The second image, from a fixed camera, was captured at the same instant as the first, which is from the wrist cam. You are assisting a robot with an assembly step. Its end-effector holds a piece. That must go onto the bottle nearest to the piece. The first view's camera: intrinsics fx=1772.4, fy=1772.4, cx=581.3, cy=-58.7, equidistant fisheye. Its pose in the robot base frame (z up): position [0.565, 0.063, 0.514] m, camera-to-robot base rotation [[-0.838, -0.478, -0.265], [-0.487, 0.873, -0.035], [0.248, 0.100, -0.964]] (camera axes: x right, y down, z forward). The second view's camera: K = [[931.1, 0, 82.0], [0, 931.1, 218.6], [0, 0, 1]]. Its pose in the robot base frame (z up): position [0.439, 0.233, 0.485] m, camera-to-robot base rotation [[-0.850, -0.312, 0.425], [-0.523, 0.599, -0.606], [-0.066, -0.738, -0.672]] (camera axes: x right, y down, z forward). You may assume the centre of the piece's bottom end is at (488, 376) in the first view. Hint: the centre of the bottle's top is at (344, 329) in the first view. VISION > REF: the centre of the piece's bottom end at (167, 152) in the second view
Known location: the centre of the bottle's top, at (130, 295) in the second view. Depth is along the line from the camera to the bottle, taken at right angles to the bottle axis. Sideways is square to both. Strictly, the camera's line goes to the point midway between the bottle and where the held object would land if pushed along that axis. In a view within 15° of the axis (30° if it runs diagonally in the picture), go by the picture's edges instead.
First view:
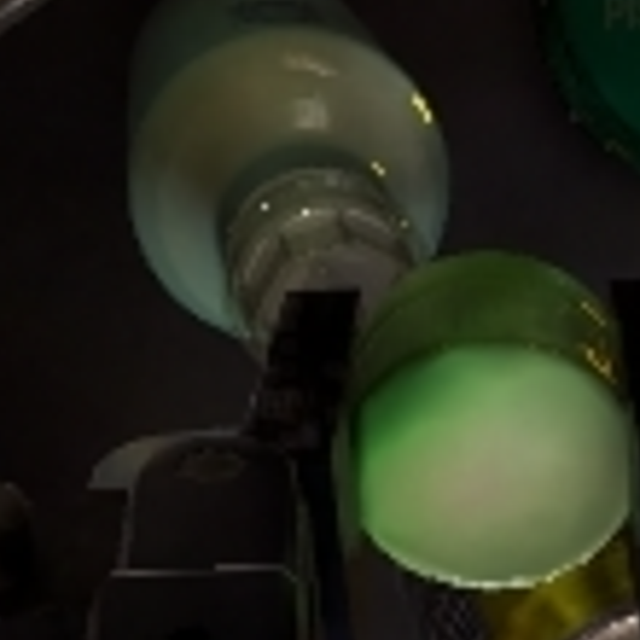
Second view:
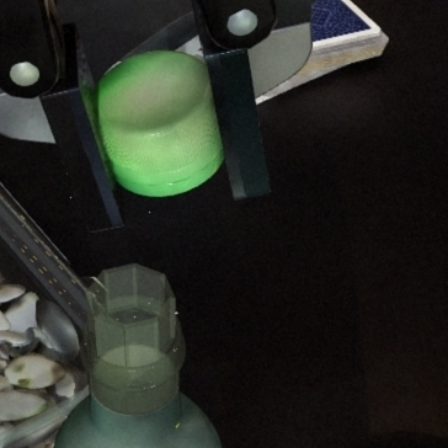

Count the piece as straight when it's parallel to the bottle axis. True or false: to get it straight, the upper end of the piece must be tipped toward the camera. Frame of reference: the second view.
False
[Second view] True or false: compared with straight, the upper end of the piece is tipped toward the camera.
True
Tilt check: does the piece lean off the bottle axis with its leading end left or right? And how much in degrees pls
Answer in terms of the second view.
Right, 10 degrees
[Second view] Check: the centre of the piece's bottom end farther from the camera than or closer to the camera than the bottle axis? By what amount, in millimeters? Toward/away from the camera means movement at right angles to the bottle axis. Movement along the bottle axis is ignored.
Farther, 6.8 mm
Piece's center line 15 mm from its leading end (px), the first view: (491, 454)
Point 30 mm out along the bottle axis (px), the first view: (383, 426)
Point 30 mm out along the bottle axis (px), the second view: (125, 197)
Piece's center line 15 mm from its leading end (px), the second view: (153, 99)
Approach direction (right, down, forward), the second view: [0.07, 0.74, 0.67]
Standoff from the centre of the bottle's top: 36.3 mm
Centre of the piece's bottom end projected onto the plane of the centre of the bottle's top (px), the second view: (167, 273)
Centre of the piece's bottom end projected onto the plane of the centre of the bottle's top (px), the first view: (423, 267)
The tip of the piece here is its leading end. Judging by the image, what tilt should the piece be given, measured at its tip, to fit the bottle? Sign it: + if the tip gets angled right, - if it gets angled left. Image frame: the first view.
-12°
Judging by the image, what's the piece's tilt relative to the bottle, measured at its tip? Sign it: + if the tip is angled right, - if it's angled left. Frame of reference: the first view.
12°
